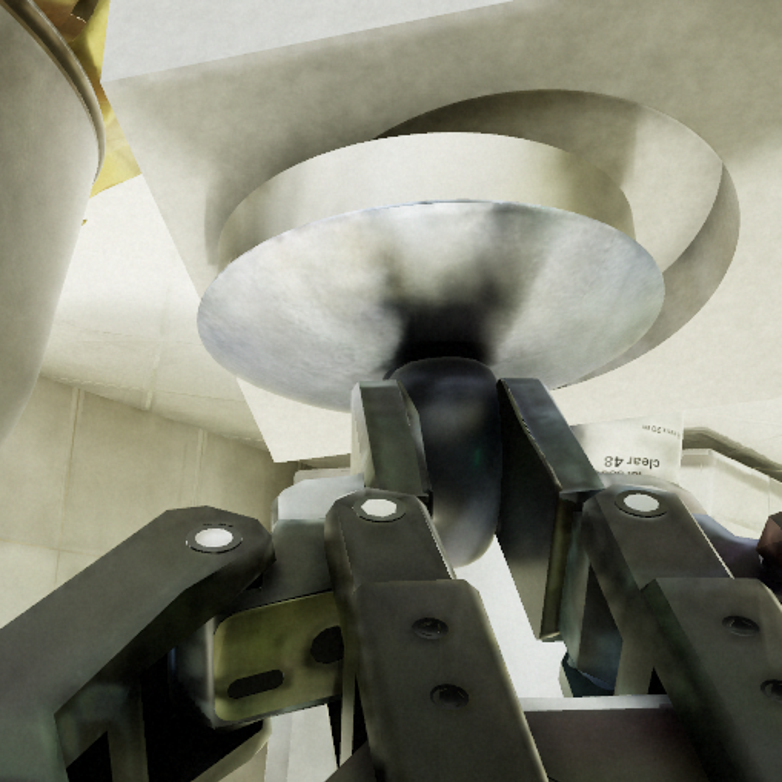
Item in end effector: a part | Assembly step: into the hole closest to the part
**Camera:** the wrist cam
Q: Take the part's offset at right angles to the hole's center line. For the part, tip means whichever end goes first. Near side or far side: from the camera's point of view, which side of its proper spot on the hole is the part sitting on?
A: Near side
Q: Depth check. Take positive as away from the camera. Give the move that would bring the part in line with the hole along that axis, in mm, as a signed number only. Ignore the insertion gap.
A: +15
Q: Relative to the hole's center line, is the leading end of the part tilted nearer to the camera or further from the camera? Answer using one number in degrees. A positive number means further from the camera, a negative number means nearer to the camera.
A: -13
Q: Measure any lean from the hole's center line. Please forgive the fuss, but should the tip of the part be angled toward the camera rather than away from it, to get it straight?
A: No
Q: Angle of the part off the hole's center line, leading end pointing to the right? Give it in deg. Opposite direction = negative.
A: 2
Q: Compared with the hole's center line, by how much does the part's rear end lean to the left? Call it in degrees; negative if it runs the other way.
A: 2
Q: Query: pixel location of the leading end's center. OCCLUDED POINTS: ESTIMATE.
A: [421, 254]
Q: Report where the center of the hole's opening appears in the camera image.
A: [505, 270]
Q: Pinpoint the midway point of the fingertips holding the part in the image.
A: [441, 443]
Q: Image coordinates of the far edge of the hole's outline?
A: [513, 397]
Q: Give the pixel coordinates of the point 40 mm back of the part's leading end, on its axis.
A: [434, 485]
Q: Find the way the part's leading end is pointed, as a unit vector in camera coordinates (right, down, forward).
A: [-0.02, -0.95, 0.30]
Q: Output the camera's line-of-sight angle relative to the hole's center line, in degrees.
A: 49°
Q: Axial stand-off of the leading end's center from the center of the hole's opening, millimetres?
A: 8 mm
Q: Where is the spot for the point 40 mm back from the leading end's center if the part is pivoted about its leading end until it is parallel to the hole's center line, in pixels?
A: [438, 459]
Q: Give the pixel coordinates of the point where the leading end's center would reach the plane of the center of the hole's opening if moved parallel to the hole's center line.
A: [418, 220]
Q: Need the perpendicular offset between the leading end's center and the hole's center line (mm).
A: 21 mm
